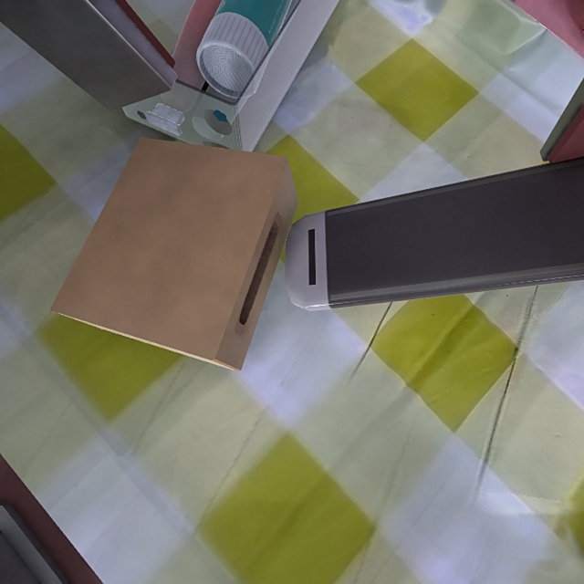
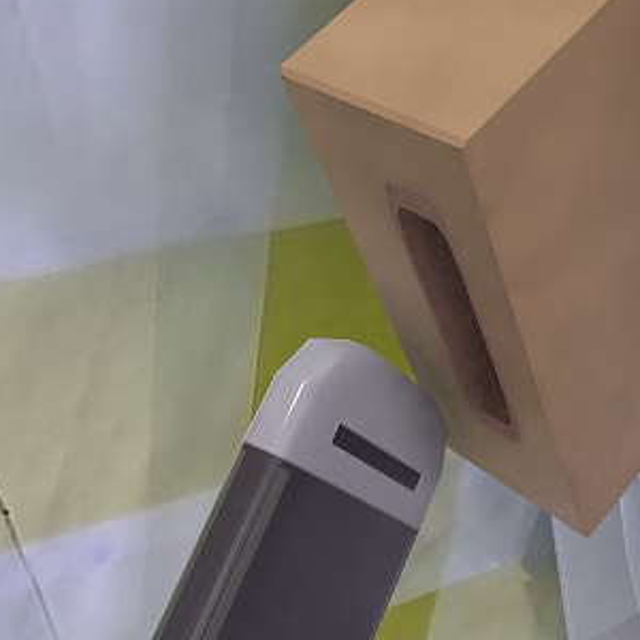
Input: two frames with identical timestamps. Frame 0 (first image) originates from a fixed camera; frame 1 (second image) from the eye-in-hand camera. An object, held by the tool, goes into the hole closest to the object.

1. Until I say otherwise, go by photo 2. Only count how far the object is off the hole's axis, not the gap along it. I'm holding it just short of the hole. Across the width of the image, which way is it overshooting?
To the left.
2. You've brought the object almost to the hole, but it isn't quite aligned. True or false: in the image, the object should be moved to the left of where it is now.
False
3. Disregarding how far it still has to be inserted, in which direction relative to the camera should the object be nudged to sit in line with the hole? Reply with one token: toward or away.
toward
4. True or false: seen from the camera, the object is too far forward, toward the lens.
False
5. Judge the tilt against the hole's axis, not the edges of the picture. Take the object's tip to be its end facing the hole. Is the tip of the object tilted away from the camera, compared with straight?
No
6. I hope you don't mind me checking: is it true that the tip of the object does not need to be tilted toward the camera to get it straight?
Yes
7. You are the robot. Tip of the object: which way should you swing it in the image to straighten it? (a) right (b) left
a
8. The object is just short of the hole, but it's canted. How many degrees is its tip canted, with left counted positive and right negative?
+19.3°
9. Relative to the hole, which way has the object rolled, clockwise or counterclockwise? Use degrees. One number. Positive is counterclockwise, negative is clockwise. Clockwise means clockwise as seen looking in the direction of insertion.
0.5
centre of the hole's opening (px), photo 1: (259, 271)
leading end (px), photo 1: (287, 264)
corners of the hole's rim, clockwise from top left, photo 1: (274, 218), (279, 229), (244, 326), (237, 320)
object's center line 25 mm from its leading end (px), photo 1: (362, 252)
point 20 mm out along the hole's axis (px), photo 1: (321, 285)
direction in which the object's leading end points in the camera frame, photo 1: [-0.93, 0.13, 0.34]
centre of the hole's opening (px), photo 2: (458, 326)
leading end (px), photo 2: (392, 370)
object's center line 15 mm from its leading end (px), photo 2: (336, 497)
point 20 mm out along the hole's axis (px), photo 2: (328, 467)
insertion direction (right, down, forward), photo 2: [0.67, -0.66, 0.34]
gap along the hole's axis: 5.4 mm
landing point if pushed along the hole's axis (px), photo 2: (423, 337)
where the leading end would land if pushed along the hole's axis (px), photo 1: (272, 261)
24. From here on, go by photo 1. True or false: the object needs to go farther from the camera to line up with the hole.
False
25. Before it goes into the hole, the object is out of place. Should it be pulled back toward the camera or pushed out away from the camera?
Pulled back
